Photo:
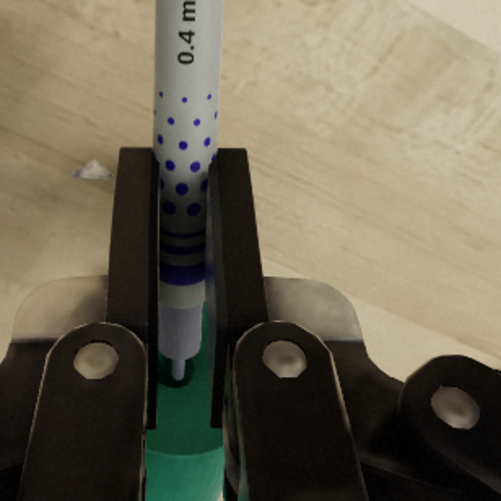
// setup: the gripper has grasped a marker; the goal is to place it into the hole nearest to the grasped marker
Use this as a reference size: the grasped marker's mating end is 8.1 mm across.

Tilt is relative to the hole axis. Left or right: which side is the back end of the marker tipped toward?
Left
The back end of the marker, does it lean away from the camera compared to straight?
Yes
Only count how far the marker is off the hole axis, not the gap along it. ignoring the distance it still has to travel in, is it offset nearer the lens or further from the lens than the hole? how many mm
nearer the lens, 3 mm
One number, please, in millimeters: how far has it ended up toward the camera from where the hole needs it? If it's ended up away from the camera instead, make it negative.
+3 mm
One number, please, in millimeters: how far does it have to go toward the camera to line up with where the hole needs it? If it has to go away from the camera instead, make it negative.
-3 mm
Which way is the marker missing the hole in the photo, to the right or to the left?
It's missing it to the right.
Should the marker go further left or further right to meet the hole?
left
